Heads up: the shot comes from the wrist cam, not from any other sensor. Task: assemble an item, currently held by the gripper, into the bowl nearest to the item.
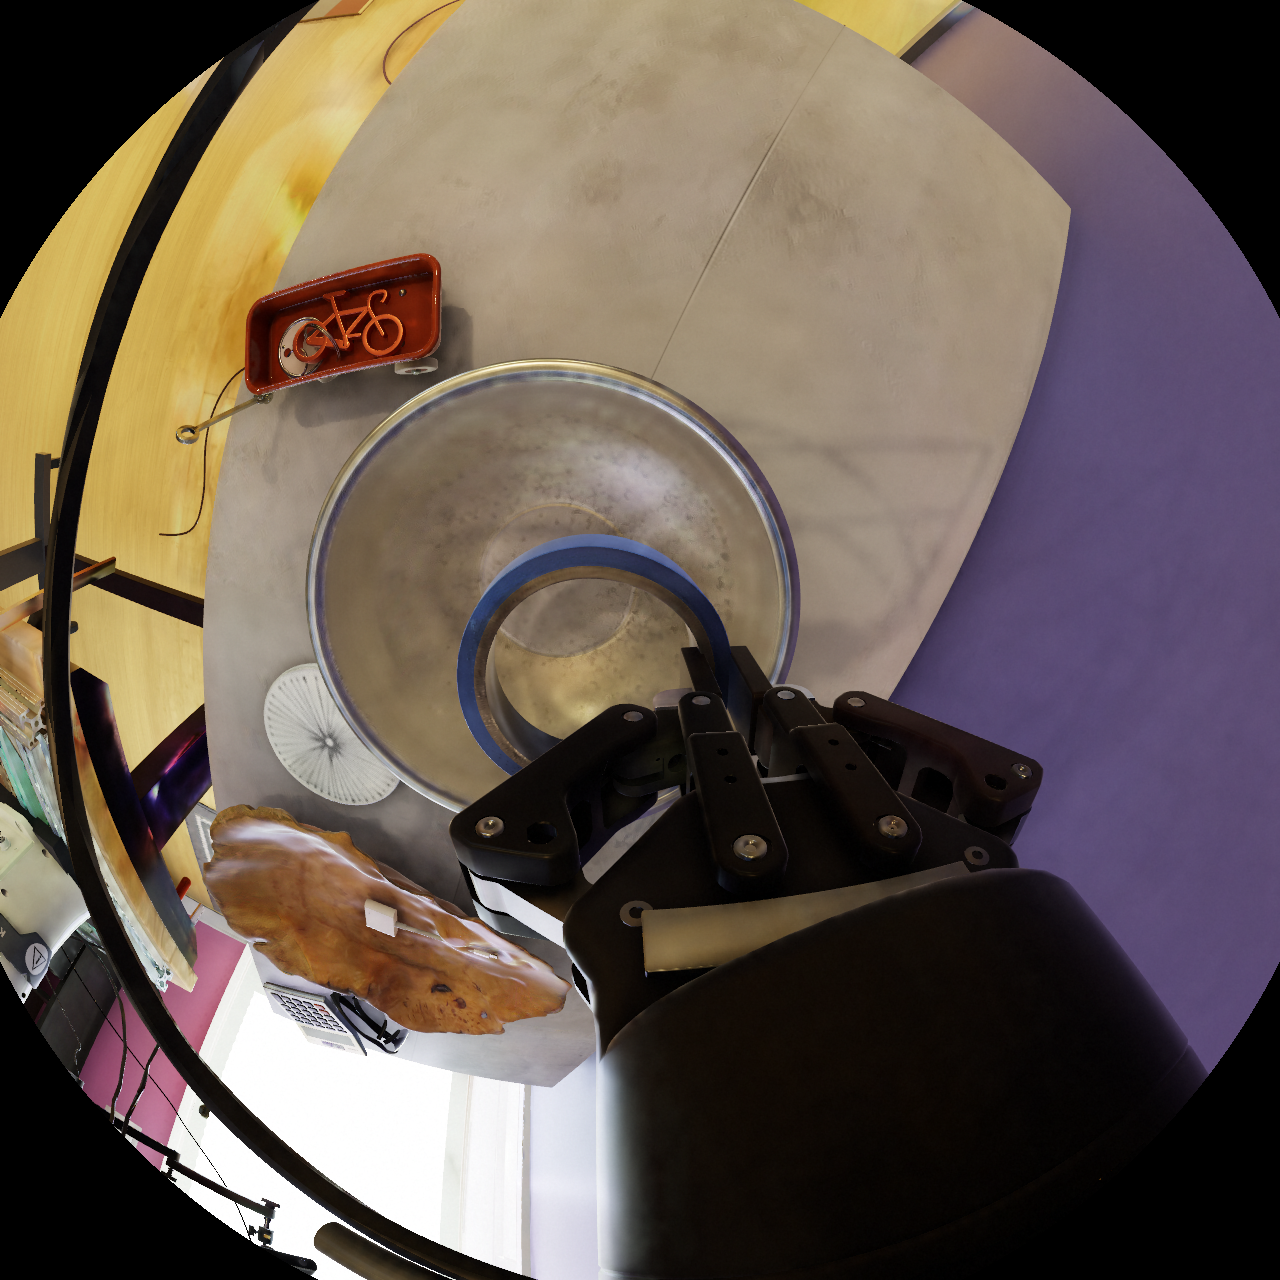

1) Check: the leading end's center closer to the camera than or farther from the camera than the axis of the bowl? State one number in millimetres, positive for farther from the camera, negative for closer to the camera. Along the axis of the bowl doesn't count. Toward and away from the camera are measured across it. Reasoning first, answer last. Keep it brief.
Leading end at [592, 660], bowl at [543, 635]
Gap along the axis ≈ 1.4 mm
Pushed straight in, it lands at [592, 658]
Its miss has a component of 18.9 px farther from the camera
Scale that way ≈ 2.48 px/mm
Offset = 18.9 / 2.48 = 7.6 mm
=> 7.6
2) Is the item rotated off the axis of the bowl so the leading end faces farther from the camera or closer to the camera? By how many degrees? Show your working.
If it were straight, the item would be seen about 24° from end-on
It's seen about 24° from end-on
Its rear end leans 24 - 24 = 0°
=> 0°
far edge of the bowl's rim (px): [534, 824]
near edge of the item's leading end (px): [607, 534]
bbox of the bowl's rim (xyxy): [316, 374, 788, 824]
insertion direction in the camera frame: [-0.10, -0.38, 0.92]
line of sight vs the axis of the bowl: 22°
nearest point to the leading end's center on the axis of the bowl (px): [543, 636]
